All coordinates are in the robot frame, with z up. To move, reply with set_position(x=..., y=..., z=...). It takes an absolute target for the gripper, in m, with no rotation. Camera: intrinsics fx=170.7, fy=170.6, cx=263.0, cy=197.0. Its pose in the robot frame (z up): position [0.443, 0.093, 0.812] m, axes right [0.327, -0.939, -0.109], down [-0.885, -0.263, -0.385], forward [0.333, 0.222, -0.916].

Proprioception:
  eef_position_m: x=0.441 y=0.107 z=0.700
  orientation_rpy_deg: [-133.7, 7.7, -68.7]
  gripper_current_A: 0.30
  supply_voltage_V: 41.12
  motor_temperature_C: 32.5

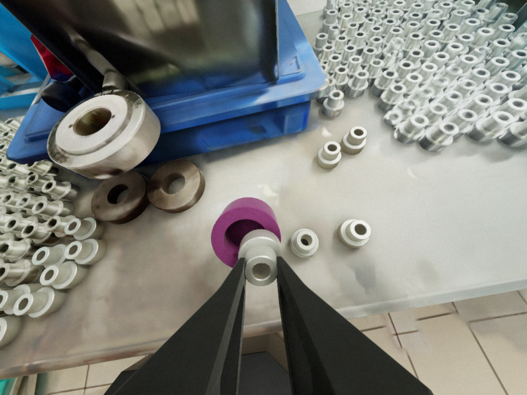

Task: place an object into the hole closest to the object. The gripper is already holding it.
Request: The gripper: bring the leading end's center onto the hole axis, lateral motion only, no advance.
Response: set_position(x=0.442, y=0.118, z=0.704)

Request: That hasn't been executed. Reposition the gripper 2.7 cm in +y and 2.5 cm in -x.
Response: set_position(x=0.416, y=0.134, z=0.700)
